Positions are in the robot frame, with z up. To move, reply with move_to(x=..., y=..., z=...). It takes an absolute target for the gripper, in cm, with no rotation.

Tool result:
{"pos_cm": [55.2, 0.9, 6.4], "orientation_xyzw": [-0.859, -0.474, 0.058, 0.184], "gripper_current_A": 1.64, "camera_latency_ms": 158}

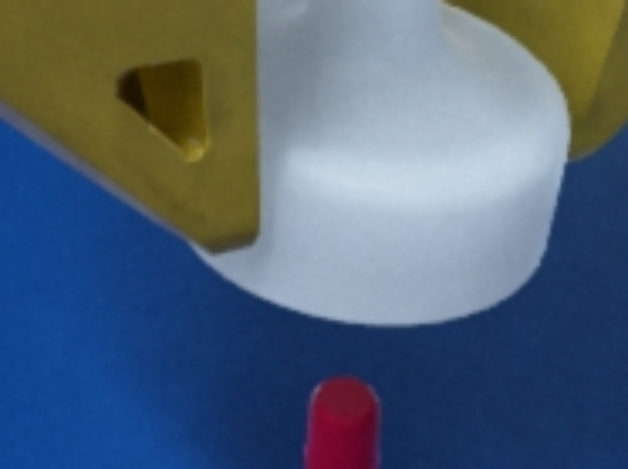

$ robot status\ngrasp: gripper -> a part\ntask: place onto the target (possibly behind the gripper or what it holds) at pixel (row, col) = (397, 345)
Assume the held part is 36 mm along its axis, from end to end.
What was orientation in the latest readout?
[-0.859, -0.474, 0.058, 0.184]
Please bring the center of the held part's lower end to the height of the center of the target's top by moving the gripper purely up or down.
move_to(x=55.2, y=0.9, z=4.3)
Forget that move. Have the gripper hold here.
move_to(x=55.2, y=0.9, z=6.4)
